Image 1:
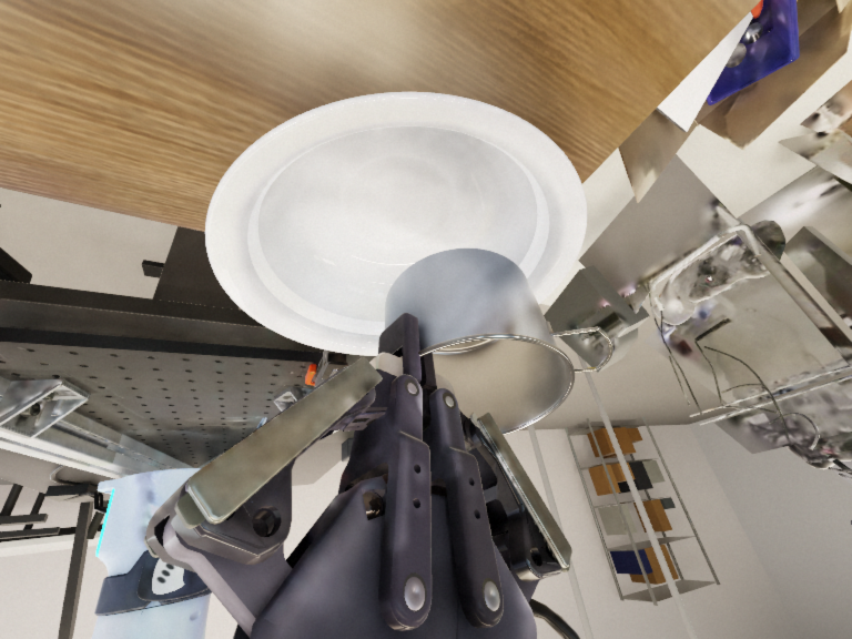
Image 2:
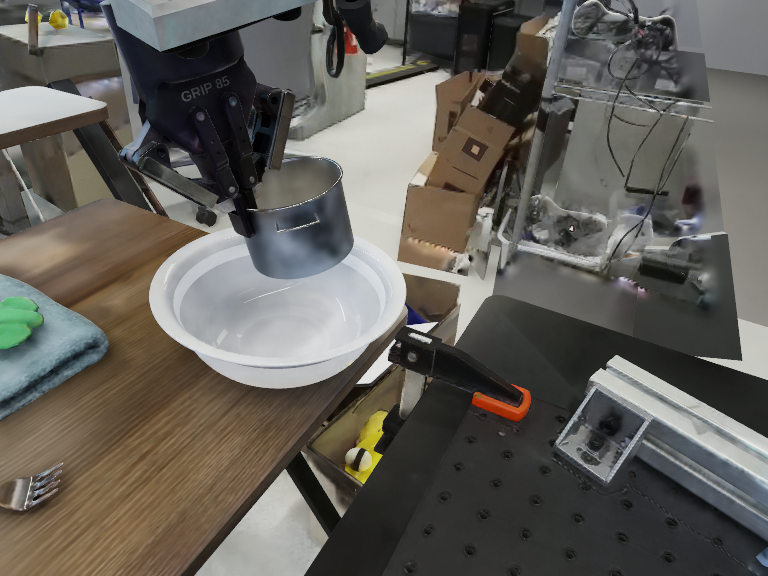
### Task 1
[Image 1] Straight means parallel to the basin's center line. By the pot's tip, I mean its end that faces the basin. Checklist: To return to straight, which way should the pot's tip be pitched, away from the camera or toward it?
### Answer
The tip should be pitched 12.8° toward the camera.
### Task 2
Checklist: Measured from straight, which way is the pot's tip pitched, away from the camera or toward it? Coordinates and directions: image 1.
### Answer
The tip is pitched 12.8° away from the camera.
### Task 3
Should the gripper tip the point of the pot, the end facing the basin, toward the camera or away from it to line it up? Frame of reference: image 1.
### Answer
Toward the camera
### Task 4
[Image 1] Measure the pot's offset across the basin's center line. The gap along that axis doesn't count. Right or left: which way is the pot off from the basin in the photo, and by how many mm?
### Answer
Right, 30.0 mm
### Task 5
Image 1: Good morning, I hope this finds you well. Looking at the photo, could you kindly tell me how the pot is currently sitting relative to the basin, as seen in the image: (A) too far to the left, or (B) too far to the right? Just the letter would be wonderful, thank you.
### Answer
B
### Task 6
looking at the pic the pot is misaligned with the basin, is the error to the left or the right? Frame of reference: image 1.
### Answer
to the right
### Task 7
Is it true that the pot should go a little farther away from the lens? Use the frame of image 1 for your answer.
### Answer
No
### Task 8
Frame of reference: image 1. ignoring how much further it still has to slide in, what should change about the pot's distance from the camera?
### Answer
make it closer
